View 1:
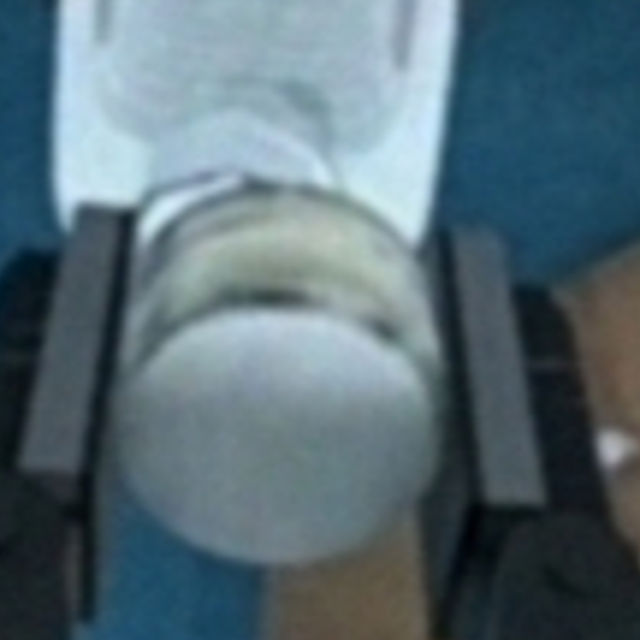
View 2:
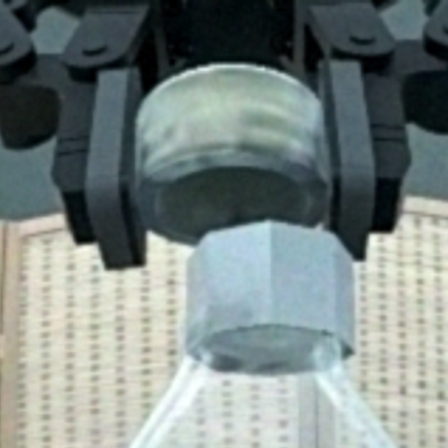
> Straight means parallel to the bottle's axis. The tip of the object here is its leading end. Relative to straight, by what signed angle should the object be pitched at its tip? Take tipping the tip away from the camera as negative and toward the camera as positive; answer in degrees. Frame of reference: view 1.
-3°
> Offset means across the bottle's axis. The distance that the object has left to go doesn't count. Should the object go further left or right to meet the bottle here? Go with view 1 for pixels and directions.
left
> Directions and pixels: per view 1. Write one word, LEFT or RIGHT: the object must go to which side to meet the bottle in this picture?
LEFT
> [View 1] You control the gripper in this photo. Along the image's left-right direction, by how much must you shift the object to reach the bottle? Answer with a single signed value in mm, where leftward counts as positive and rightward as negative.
+6 mm
